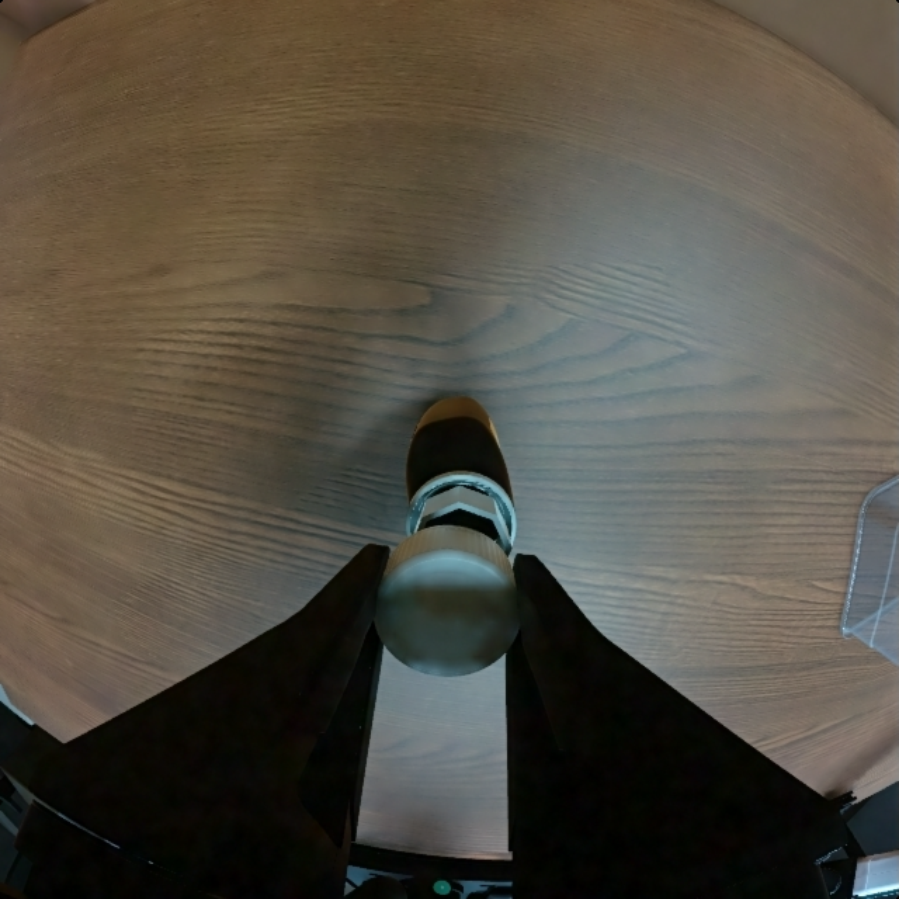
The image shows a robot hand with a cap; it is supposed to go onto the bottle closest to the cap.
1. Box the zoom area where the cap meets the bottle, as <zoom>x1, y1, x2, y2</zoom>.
<zoom>320, 470, 540, 690</zoom>
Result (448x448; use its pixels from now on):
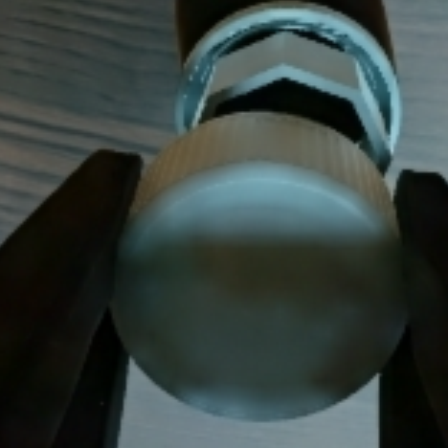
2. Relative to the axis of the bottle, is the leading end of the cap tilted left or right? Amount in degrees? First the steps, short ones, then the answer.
Leading end at (262, 238)
10 mm back along its center line: (260, 279)
If it were straight, that would be at (259, 289)
The difference has a component of 0.7 px right
At about 10.02 px/mm, that's 0.7 / 10.02 = 0.1 mm
Its rear end leans asin(0.1 / 10) = 1° that way, so its leading end points left
Final answer: left, 1 deg
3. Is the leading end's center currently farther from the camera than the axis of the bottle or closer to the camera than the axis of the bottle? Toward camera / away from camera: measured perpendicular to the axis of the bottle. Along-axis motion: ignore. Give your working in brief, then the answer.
Leading end at (262, 238), bottle at (286, 162)
Gap along the axis ≈ 8.7 mm
Pushed straight on, it lands at (264, 201)
Its miss has a component of 39.3 px farther from the camera
Scale that way ≈ 7.46 px/mm
Offset = 39.3 / 7.46 = 5.3 mm
Final answer: farther
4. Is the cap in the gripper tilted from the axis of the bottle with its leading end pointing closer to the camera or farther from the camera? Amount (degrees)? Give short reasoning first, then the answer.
Leading end at (262, 238)
10 mm back along its center line: (260, 279)
If it were straight, that would be at (259, 289)
The difference has a component of 9.2 px closer to the camera
At about 8.11 px/mm, that's 9.2 / 8.11 = 1.1 mm
Its rear end leans asin(1.1 / 10) = 6° that way, so its leading end points farther from the camera
Final answer: farther, 6 deg
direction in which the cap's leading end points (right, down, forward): [0.02, -0.11, 0.99]
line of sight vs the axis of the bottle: 26 deg
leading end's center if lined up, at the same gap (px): (286, 198)
